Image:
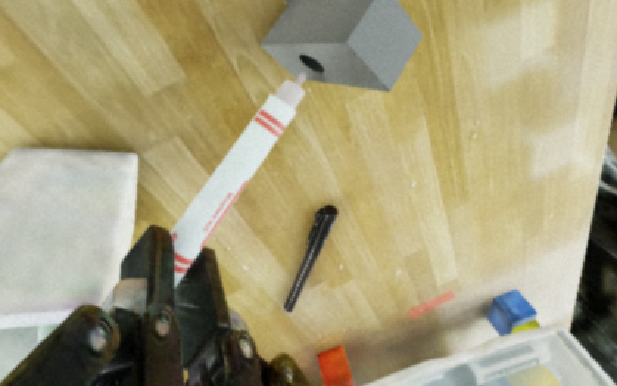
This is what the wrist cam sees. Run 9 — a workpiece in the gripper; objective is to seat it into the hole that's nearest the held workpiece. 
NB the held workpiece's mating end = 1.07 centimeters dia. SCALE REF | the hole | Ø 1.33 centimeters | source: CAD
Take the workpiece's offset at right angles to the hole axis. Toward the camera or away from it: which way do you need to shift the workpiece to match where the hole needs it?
Toward
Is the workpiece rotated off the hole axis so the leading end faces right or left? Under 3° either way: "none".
none
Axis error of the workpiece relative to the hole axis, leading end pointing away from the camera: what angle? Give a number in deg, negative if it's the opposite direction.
-3
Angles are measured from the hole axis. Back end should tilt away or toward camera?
toward
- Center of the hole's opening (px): [311, 64]
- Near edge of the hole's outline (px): [314, 59]
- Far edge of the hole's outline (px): [309, 67]
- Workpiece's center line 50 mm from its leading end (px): [240, 164]
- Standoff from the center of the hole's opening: 4.3 mm
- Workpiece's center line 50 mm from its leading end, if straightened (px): [242, 166]
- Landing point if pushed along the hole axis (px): [310, 65]
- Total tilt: 3°
